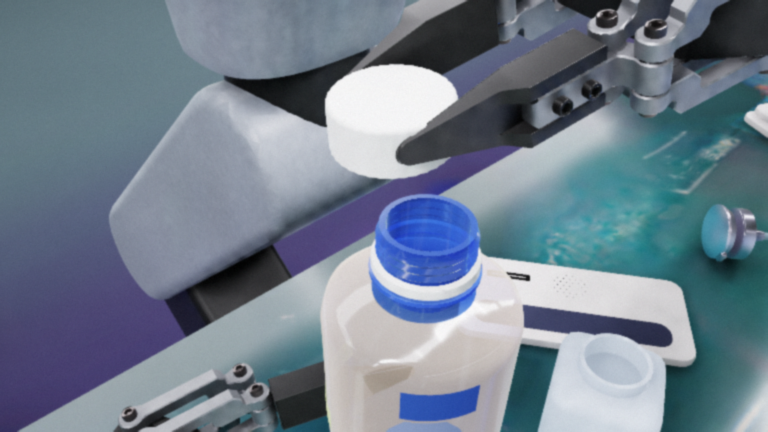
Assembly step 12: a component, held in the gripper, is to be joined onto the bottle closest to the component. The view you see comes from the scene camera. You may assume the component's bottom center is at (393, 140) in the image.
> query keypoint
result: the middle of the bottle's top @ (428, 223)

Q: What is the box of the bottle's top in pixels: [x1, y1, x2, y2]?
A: [379, 194, 477, 255]
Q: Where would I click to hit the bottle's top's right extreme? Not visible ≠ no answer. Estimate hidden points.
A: (478, 226)
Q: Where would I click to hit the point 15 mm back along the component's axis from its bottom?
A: (390, 95)
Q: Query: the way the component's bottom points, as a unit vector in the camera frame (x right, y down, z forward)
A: [0.05, 0.76, 0.64]
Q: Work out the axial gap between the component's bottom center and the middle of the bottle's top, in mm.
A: 24.4 mm
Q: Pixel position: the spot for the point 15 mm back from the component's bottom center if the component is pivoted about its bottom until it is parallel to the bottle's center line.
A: (394, 94)
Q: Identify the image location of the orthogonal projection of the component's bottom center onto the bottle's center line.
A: (433, 155)
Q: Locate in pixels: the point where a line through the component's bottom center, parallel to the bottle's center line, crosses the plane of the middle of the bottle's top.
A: (390, 208)
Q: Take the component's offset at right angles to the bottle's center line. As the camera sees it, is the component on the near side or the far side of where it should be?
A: the far side
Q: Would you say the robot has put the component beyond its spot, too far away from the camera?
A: Yes
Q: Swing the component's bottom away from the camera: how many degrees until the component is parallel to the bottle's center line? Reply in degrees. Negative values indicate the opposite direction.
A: -2
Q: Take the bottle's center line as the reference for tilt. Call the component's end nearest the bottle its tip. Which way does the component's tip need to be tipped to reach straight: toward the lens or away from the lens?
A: Toward the lens, by 2°.
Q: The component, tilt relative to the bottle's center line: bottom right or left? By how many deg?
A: Right, 4°
